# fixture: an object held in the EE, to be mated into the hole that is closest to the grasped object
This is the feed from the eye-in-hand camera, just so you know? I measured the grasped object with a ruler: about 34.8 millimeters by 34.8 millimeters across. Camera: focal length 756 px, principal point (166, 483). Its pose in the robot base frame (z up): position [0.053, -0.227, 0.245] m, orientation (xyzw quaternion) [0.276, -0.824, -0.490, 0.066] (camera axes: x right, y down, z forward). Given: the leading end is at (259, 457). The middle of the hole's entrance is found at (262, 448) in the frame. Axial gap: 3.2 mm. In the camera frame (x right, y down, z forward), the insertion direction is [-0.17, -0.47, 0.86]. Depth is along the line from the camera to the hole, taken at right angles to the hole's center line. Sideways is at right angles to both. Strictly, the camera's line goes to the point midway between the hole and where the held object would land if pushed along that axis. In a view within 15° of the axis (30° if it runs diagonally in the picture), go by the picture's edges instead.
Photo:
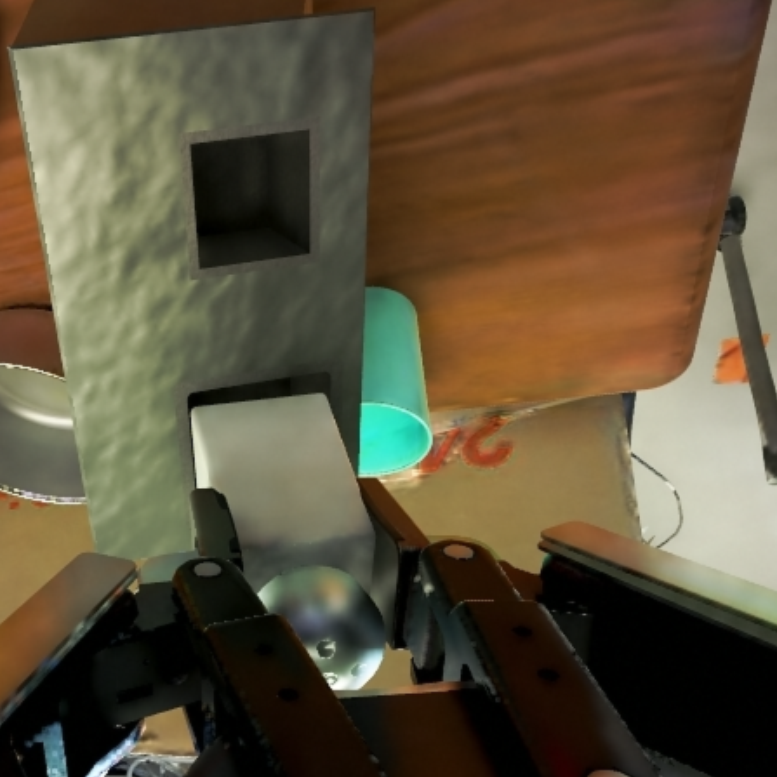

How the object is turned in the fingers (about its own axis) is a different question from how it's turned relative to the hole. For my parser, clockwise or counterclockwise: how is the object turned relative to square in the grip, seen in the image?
counterclockwise
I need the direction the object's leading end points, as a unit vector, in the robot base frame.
[-0.07, 0.48, -0.87]
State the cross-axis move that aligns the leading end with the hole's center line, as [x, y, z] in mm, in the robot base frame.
[-0.8, -1.3, -0.9]
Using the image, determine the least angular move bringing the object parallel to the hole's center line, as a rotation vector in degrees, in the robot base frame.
[7, -3, -2]
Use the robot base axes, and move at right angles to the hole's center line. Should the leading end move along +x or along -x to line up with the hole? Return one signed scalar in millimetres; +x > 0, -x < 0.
-1
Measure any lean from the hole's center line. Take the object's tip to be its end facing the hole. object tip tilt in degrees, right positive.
8
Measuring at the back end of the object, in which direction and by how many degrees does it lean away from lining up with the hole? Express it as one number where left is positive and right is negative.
+8°
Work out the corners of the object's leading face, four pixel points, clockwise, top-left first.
(189, 406), (325, 390), (323, 503), (199, 517)
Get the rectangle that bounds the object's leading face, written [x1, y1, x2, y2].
[189, 390, 325, 517]
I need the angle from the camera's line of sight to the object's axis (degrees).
32
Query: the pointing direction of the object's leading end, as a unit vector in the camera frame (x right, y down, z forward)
[-0.05, -0.53, 0.84]
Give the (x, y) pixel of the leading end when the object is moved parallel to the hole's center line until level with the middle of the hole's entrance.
(256, 451)
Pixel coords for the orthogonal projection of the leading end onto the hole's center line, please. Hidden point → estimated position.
(265, 453)
